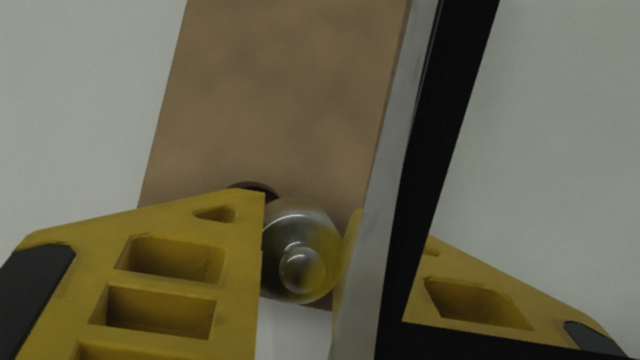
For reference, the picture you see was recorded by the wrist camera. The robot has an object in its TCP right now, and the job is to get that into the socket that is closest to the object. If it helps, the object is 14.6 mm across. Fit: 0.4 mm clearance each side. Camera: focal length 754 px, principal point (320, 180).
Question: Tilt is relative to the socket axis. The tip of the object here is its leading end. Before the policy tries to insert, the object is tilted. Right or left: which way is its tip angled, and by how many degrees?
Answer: Left, 5 degrees
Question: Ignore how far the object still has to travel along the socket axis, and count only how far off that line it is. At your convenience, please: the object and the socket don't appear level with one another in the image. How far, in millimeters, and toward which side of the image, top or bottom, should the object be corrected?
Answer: Toward the top, 3 mm
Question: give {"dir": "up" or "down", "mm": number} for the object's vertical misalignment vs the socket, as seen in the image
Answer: {"dir": "down", "mm": 3}
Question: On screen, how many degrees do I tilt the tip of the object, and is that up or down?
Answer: 13°, down
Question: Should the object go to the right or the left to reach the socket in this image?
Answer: The left
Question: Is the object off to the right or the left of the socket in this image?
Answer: The right
